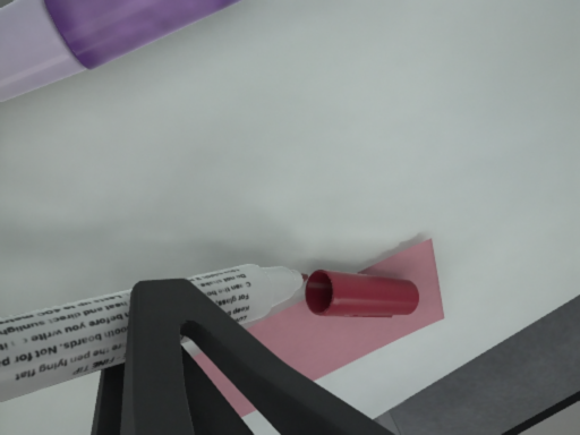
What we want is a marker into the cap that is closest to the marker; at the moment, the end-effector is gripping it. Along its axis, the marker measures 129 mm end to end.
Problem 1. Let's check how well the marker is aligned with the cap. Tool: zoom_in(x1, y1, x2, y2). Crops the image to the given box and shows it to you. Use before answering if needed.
zoom_in(200, 170, 360, 330)
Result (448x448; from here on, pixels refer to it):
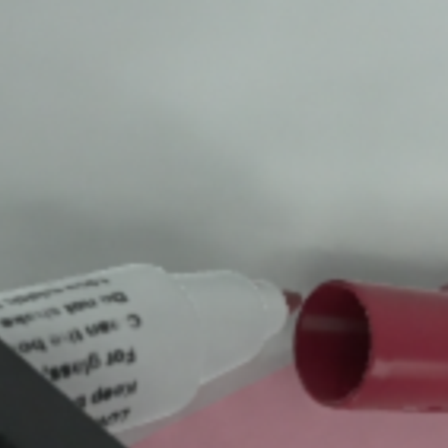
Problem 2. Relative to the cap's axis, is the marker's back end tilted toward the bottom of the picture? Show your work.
Leading end at (302, 297)
30 mm back along its center line: (117, 348)
If it were straight, that would be at (84, 281)
The difference has a component of 64.7 px toward the bottom of the picture
At about 9.57 px/mm, that's 64.7 / 9.57 = 6.8 mm
Its back end leans asin(6.8 / 30) = 13° that way, so its leading end points toward the top of the picture
So: yes
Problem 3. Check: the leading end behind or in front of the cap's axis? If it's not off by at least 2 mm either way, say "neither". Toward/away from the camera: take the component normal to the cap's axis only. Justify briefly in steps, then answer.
Leading end at (302, 297), cap at (331, 343)
Gap along the axis ≈ 6.1 mm
Pushed straight in, it lands at (341, 301)
Its miss has a component of 7.7 px toward the viewer
Scale that way ≈ 5.35 px/mm
Offset = 7.7 / 5.35 = 1.4 mm
So: neither
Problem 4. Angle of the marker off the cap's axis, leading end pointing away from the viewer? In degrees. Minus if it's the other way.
11
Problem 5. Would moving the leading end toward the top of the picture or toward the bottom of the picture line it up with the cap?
down
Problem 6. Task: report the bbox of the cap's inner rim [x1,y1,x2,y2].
[296, 286, 369, 400]
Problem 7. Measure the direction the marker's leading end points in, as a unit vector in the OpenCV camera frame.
[0.67, -0.10, 0.74]
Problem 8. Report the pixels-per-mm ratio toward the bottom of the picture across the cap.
8.3
